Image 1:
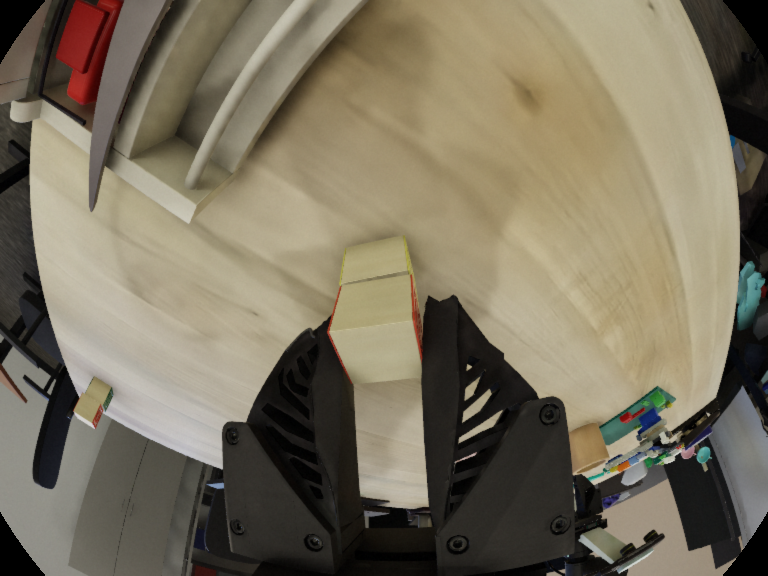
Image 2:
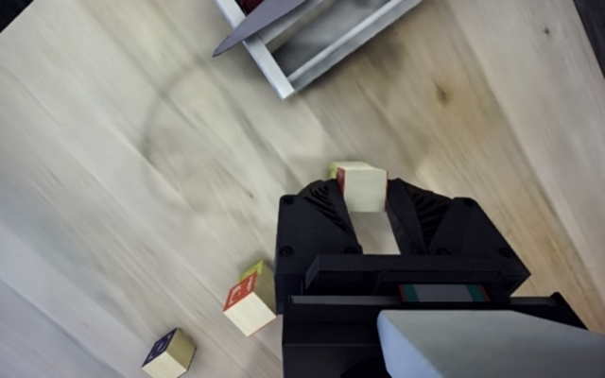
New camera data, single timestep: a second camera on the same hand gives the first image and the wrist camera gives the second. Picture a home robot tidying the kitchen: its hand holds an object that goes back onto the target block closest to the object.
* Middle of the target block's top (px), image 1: (381, 302)
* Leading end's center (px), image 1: (383, 307)
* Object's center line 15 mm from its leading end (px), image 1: (381, 330)
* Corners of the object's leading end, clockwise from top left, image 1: (340, 285), (412, 273), (422, 327), (358, 336)
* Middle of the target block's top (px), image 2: (353, 184)
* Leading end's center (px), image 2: (355, 185)
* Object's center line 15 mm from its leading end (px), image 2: (360, 188)
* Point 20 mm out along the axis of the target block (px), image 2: (360, 191)
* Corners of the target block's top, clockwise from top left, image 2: (335, 166), (373, 166), (371, 202), (334, 202)
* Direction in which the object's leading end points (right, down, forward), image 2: [-0.03, -0.14, 0.99]
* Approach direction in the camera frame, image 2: [-0.06, -0.25, 0.97]
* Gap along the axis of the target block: 3.8 mm
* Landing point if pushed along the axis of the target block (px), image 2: (354, 184)
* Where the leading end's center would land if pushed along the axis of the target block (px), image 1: (382, 301)
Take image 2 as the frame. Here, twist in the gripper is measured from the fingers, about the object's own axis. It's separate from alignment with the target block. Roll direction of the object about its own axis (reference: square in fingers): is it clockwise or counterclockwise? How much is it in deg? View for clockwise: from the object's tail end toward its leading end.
0°
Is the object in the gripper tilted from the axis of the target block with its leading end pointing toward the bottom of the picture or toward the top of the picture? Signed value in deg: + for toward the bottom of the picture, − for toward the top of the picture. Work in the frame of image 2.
6
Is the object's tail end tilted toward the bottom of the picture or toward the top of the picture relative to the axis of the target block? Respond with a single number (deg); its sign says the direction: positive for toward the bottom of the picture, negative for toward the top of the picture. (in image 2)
-6
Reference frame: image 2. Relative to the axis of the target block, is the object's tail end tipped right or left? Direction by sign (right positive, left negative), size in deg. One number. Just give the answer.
-2
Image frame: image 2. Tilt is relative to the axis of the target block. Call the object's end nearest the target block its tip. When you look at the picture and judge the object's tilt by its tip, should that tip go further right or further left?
The tip should go further left.
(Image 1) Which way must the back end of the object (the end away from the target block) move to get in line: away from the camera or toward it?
Away from the camera
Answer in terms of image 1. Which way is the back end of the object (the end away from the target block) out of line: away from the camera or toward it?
Toward it
